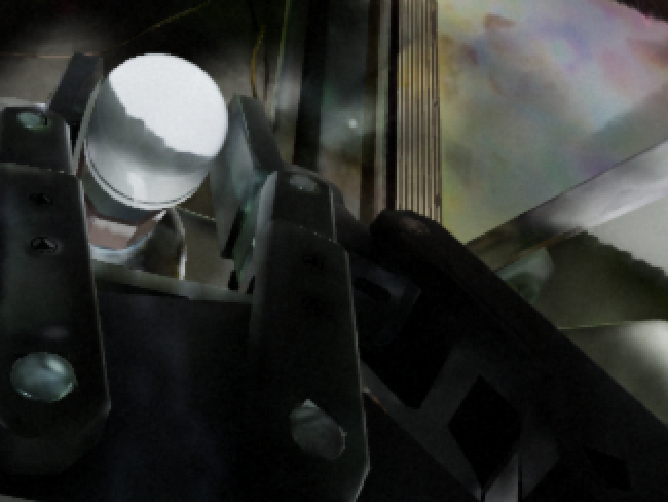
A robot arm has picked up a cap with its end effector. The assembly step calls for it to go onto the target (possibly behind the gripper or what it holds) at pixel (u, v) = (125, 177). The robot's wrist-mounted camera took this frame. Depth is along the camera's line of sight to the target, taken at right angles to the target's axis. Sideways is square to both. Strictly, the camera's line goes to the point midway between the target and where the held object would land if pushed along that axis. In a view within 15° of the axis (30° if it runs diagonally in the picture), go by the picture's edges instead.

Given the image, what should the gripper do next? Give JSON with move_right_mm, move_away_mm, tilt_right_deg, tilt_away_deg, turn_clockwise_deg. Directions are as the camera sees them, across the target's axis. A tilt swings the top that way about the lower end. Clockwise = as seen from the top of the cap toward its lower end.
{"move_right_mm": -1.7, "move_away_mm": -6.6, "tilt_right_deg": 1, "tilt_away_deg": 5, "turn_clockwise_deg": 0}

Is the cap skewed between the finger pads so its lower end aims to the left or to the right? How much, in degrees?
left, 1 degree

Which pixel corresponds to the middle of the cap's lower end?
[148, 148]

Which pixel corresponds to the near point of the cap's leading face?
[120, 202]

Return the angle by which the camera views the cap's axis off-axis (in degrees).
26 degrees

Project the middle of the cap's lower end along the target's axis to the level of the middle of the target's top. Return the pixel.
[142, 159]

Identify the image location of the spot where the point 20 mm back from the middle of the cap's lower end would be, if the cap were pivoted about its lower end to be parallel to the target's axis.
[170, 106]
